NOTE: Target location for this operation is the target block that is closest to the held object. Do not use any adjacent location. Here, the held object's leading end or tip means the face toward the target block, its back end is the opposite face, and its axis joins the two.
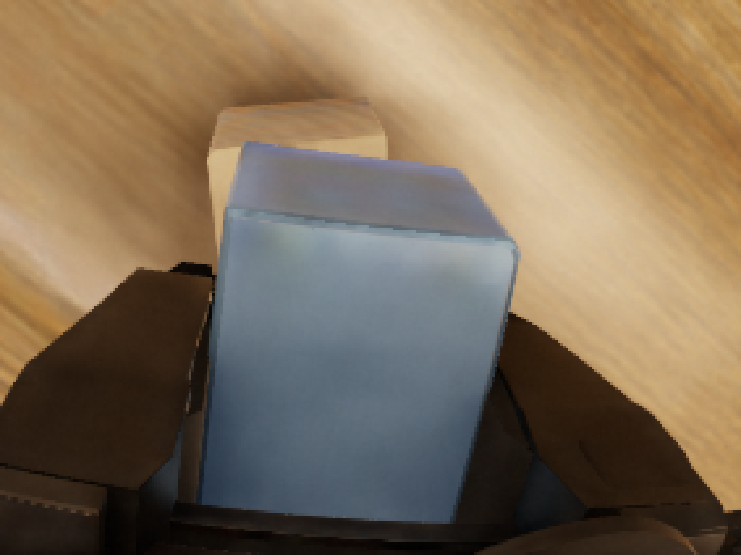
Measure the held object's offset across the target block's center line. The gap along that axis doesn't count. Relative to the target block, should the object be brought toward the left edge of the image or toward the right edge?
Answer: It should be brought toward the left edge.

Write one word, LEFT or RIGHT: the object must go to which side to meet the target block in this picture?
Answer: LEFT

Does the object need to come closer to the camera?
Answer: No.

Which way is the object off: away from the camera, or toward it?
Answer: toward

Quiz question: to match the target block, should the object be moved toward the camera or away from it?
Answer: Away from it

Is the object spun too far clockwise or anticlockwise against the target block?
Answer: clockwise

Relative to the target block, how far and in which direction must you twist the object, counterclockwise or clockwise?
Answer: Twist it 11° counterclockwise.

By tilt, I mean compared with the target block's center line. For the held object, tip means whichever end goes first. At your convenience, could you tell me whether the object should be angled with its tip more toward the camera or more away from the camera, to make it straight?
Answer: Toward

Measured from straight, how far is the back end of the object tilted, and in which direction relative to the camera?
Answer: 2°, toward the camera
